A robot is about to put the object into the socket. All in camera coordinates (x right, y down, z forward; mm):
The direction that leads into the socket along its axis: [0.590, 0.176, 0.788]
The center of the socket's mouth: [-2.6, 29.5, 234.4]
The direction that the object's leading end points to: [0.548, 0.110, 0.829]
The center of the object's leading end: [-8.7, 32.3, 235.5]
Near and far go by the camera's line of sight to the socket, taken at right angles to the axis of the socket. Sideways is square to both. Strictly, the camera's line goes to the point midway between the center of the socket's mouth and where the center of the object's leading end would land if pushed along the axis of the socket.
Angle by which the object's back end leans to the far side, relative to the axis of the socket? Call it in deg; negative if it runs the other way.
-3
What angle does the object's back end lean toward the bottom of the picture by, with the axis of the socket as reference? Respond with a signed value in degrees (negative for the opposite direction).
4
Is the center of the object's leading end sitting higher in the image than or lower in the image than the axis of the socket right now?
lower
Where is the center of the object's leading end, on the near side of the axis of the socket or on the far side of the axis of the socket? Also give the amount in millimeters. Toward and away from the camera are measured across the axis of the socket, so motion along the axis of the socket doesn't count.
5.5 mm to the far side
